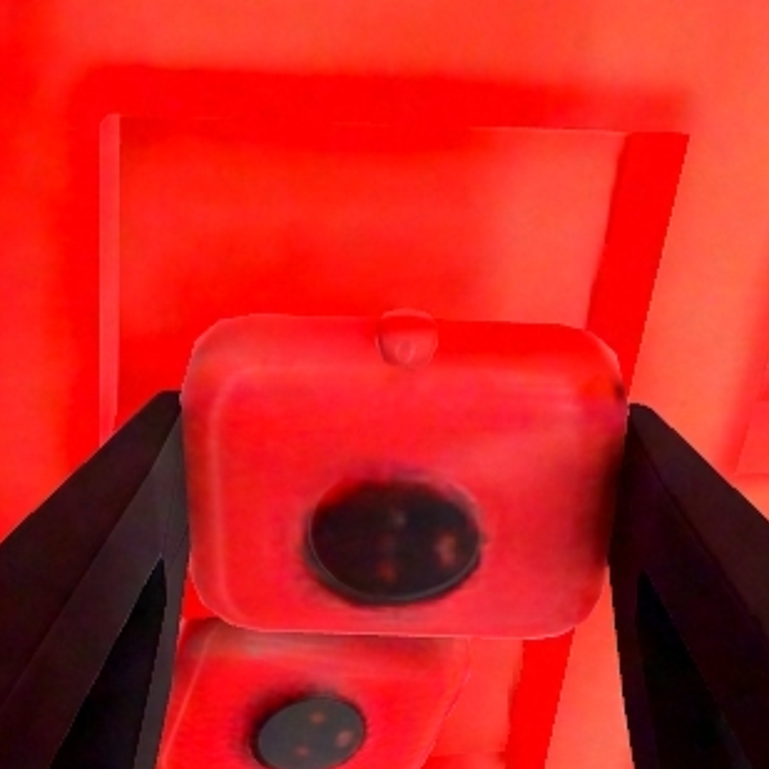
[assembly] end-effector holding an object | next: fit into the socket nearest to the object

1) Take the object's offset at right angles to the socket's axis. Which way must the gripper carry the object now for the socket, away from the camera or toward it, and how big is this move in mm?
Toward the camera, 5 mm.

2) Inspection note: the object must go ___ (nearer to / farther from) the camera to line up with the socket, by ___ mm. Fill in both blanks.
Nearer to, 5 mm

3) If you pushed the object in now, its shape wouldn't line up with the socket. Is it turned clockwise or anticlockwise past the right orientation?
It's turned anticlockwise past it.

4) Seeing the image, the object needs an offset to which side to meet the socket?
The right

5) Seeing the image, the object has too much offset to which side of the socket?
The left

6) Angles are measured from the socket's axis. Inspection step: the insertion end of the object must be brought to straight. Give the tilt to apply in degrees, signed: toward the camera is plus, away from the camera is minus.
2°

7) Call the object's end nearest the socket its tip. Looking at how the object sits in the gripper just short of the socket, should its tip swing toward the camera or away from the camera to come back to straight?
Its tip should swing 2° toward the camera.

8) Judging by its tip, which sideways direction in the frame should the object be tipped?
Left

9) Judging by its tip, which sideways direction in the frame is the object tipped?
Right

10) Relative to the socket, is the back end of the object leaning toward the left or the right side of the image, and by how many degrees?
Toward the left side, 9 degrees
